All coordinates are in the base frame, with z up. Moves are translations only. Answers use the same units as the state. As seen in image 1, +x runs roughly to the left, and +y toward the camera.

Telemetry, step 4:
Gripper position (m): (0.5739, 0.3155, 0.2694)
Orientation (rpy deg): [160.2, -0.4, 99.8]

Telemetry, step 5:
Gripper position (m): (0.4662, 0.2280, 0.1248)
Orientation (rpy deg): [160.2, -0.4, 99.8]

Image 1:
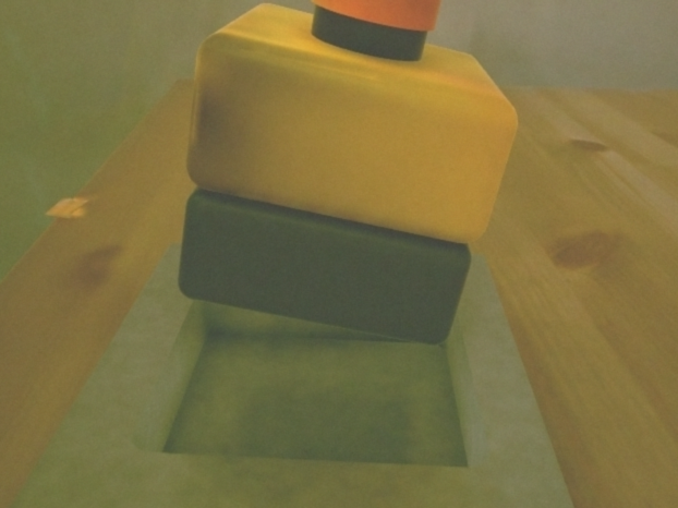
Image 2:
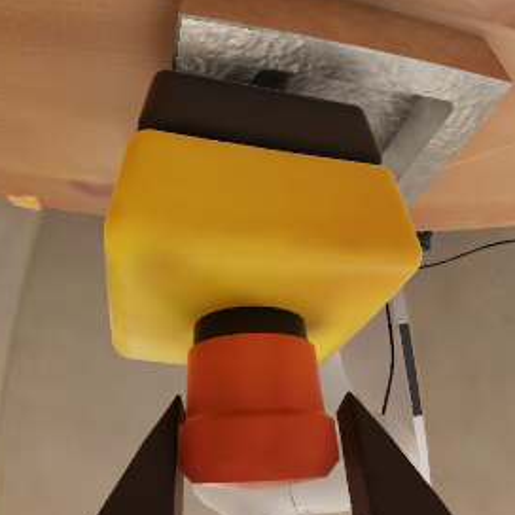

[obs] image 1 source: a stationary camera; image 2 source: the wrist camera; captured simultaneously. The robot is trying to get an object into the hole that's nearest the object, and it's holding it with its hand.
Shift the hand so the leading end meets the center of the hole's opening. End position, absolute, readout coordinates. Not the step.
(0.4645, 0.2633, 0.1177)
